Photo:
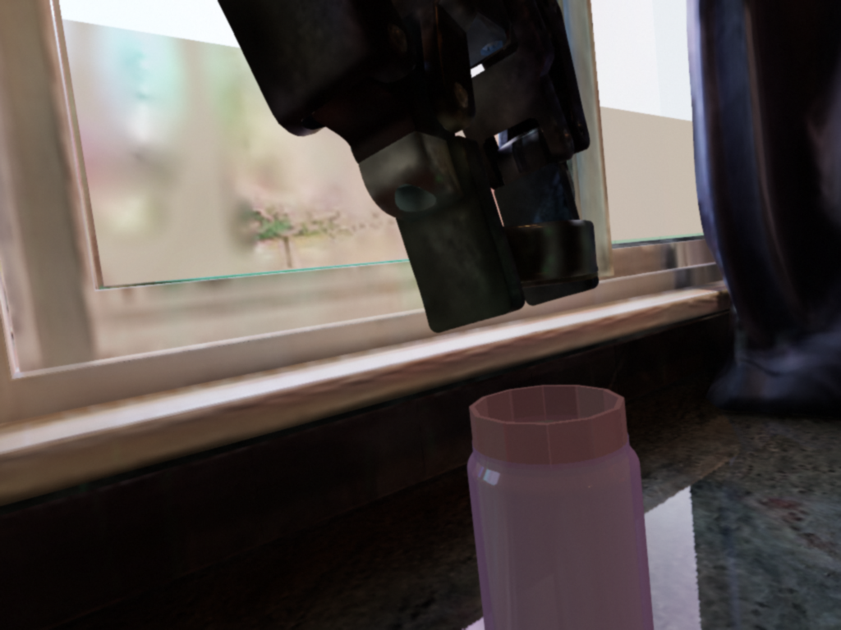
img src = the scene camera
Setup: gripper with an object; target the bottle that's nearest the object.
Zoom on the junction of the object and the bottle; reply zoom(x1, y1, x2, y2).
zoom(370, 130, 760, 520)
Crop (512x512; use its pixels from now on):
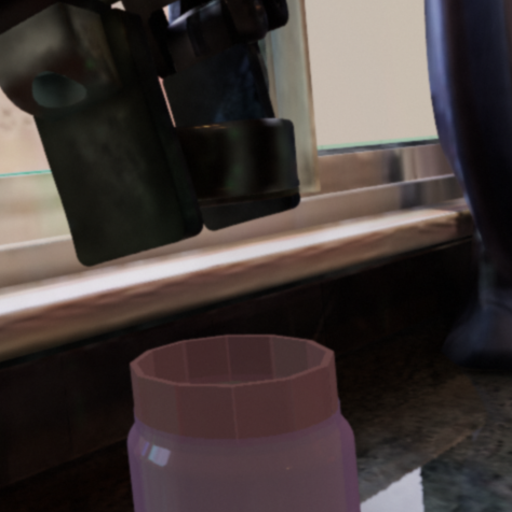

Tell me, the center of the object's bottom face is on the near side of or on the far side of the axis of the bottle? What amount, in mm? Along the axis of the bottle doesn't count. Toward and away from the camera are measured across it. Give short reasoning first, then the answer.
Lower end at (181, 204), bottle at (228, 357)
Gap along the axis ≈ 30.6 mm
Pushed straight on, it lands at (196, 355)
Its miss has a component of 3.9 px to the far side
Scale that way ≈ 1.29 px/mm
Offset = 3.9 / 1.29 = 3.0 mm
So: 3.0 mm to the far side

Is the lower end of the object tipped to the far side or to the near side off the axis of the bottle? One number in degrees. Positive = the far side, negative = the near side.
0
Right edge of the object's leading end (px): (298, 192)
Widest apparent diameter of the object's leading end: 233 px
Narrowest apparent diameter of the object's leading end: 10 px
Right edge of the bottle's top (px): (332, 350)
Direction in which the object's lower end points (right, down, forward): [0.11, 0.99, 0.08]
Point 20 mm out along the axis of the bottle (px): (218, 256)
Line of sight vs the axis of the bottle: 75°
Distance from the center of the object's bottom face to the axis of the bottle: 6.8 mm
